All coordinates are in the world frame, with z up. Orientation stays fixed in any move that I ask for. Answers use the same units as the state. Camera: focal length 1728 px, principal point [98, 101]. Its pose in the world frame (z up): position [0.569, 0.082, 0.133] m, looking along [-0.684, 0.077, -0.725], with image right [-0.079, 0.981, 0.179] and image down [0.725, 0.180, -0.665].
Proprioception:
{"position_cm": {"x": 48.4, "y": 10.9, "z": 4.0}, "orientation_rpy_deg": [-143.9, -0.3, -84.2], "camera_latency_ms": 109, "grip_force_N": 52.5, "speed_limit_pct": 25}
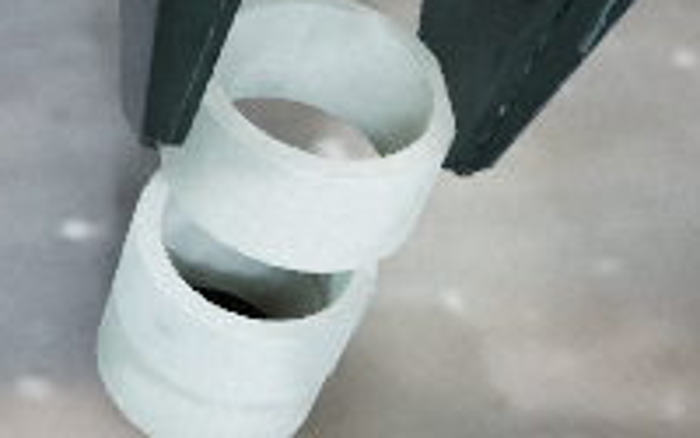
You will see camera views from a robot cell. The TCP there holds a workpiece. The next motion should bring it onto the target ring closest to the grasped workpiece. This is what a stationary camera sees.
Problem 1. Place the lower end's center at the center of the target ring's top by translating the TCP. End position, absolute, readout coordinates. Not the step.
{"x": 48.2, "y": 10.9, "z": 2.9}
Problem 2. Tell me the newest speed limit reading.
25%
